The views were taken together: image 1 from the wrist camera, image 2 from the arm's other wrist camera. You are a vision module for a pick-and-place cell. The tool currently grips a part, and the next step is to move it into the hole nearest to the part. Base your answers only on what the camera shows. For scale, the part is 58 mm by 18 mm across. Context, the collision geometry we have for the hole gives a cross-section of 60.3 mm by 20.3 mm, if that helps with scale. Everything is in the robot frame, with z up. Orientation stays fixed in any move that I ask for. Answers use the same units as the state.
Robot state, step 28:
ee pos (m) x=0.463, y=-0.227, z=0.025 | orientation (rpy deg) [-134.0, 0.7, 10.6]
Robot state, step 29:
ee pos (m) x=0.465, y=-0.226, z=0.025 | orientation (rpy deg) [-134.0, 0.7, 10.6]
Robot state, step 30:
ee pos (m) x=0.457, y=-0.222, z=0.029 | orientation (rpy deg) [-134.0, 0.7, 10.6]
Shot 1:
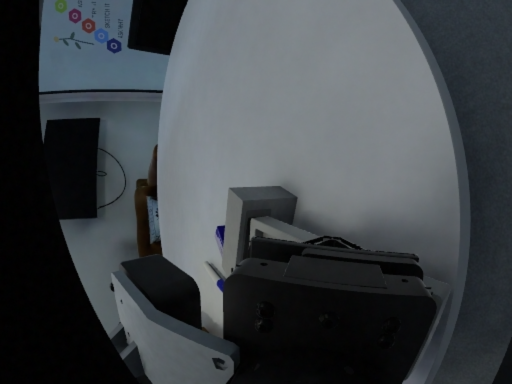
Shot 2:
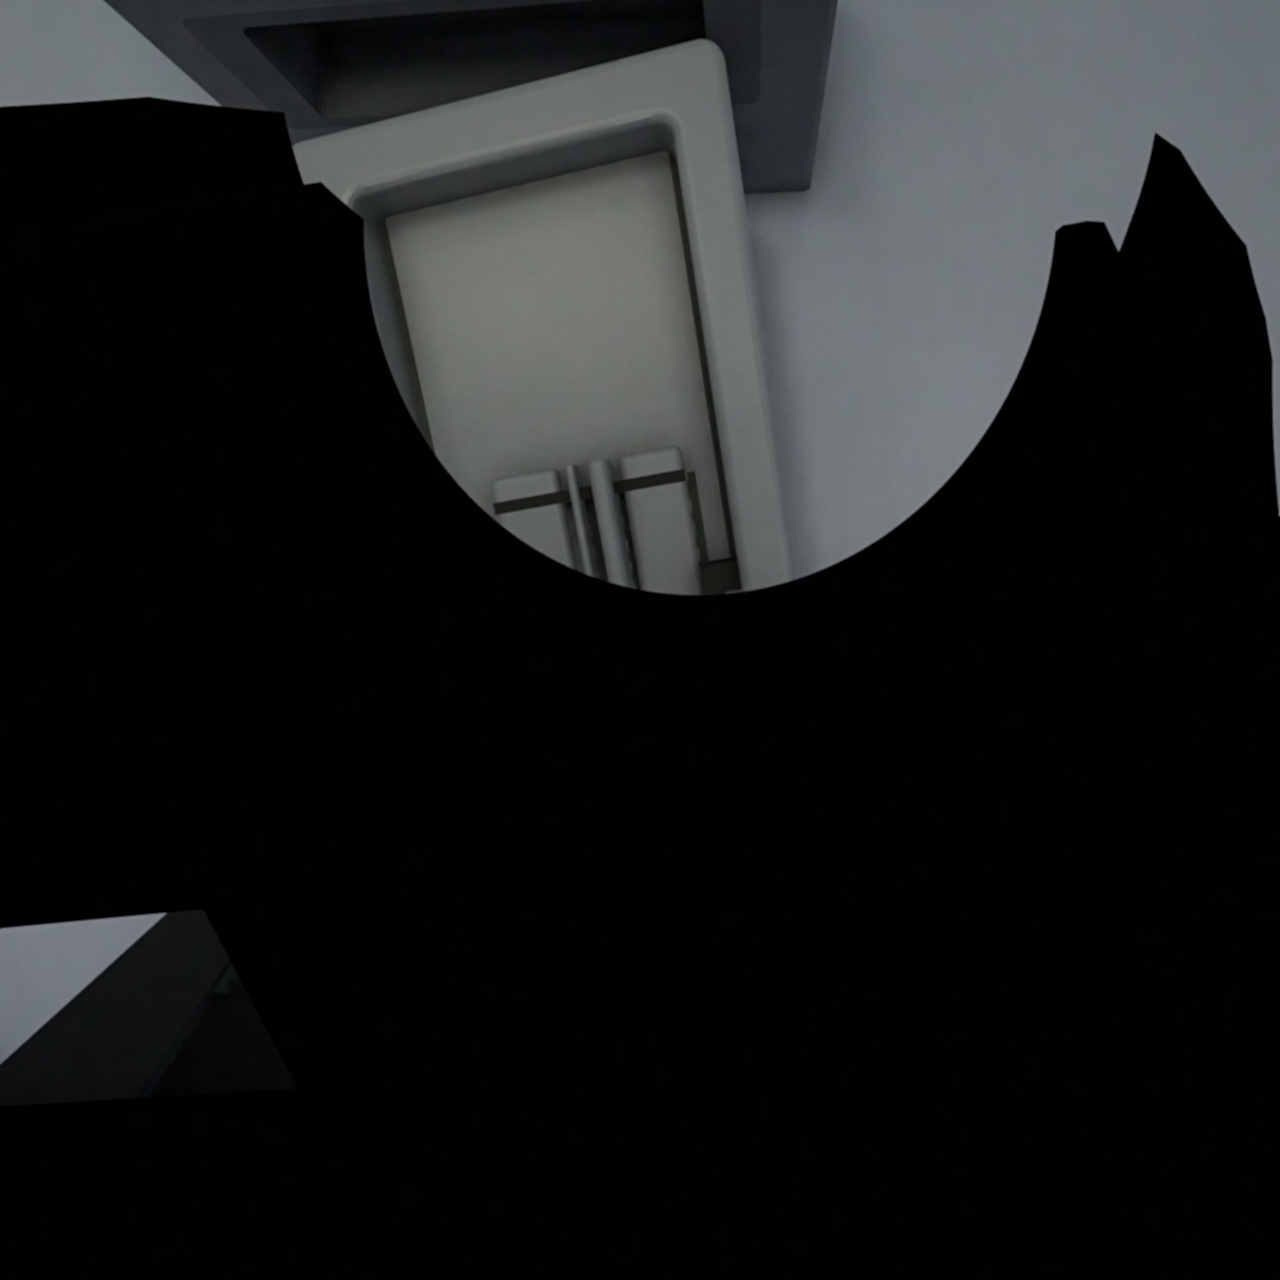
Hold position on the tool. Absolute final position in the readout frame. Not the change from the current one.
x=0.457, y=-0.222, z=0.029
